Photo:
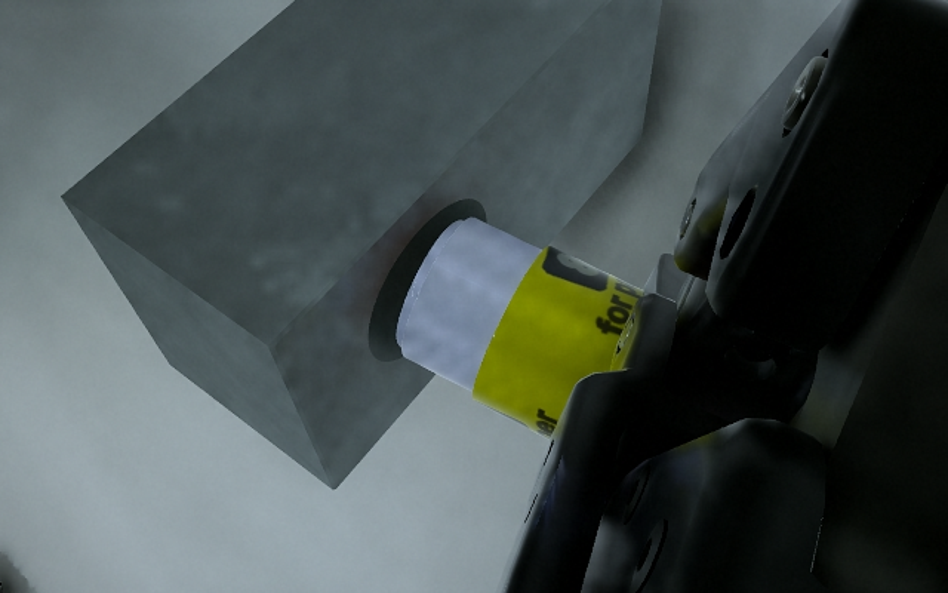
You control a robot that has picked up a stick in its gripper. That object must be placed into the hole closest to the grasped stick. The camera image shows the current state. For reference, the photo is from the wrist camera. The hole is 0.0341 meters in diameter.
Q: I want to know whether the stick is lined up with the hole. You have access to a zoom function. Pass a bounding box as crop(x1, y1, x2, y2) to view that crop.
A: crop(230, 60, 690, 520)
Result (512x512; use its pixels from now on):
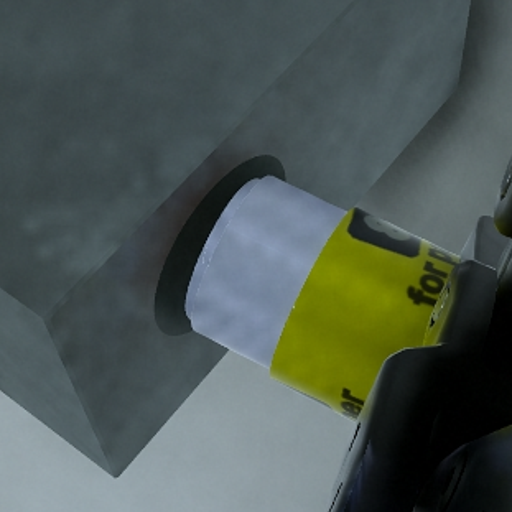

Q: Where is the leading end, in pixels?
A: (222,247)

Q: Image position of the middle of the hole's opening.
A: (223,247)

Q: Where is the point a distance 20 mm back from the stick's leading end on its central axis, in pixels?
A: (337,304)

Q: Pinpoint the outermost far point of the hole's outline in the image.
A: (254,267)

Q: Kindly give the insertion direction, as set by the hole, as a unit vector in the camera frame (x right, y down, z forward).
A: [-0.79, -0.50, 0.35]

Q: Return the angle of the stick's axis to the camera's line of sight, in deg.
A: 77.3

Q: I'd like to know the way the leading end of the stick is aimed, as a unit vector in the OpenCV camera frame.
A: [-0.88, -0.44, 0.17]

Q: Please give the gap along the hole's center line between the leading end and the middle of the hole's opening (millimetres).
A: 4.1

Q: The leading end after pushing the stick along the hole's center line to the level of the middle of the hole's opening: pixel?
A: (201,234)

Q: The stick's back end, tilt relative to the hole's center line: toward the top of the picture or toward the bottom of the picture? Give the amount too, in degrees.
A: 6.0 degrees up

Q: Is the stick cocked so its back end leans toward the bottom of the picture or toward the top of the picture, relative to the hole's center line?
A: up

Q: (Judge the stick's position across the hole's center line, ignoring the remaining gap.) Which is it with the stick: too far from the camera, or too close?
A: Too close to the camera, 9.7 mm.

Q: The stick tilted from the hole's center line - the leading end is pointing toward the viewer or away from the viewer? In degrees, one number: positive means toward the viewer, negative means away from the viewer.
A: 10.4

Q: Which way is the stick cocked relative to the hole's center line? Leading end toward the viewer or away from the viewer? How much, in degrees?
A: 10.4 degrees toward
